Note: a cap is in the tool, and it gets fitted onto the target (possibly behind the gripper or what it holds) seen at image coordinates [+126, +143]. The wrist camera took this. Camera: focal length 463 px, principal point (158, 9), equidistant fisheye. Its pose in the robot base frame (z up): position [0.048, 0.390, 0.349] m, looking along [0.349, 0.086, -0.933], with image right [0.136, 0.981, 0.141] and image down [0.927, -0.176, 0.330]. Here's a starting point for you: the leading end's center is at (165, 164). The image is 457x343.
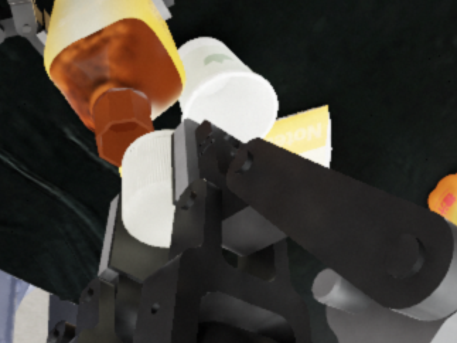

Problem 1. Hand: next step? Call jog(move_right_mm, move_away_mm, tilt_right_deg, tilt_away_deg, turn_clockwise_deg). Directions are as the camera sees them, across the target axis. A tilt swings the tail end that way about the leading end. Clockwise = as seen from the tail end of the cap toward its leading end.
jog(-12.1, 2.9, 5, 0, 0)
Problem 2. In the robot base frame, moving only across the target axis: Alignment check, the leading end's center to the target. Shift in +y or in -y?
-y
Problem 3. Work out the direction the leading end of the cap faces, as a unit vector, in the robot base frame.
[0.00, 0.08, -1.00]
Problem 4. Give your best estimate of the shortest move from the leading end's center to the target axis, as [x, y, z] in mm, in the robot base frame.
[2.9, -12.1, 0.0]
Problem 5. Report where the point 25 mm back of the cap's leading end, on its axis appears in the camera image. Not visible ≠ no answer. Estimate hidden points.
(171, 217)
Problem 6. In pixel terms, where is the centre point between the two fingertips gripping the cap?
(173, 185)
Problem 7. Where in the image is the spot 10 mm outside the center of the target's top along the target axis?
(128, 159)
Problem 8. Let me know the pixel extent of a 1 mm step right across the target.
2.7
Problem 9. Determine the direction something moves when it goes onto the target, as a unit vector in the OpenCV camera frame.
[-0.14, -0.33, 0.93]
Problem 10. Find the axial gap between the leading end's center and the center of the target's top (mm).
20 mm
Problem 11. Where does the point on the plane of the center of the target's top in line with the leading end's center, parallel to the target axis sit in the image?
(157, 131)
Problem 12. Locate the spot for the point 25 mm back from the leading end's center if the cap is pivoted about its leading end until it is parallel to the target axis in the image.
(178, 216)
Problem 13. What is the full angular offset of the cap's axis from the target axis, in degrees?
5 degrees
